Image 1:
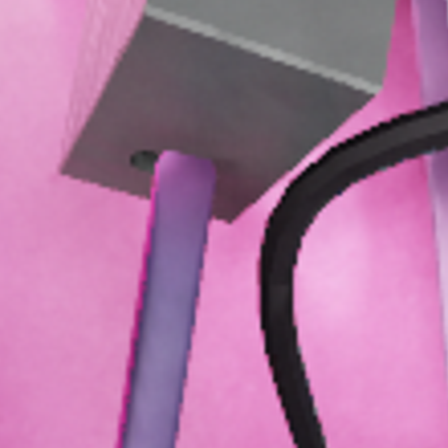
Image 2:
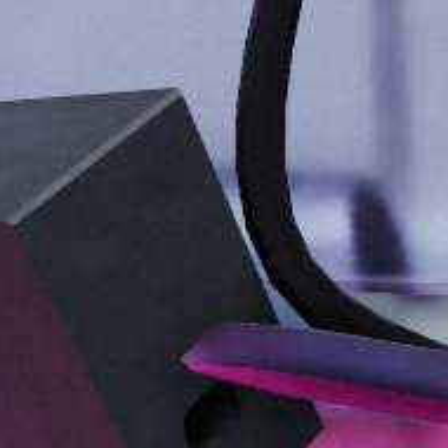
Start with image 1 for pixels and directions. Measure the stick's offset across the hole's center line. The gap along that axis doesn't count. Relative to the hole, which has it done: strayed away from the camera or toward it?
toward

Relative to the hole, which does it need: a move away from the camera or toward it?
away

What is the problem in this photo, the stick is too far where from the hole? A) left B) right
B

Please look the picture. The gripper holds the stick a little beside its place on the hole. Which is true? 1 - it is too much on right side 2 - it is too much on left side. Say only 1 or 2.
1

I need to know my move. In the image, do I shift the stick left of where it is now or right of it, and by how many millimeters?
Left of it, 2.7 mm

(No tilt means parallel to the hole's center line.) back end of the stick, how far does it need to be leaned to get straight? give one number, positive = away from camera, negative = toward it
-12°

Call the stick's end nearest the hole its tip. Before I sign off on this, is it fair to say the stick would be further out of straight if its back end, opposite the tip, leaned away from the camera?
Yes
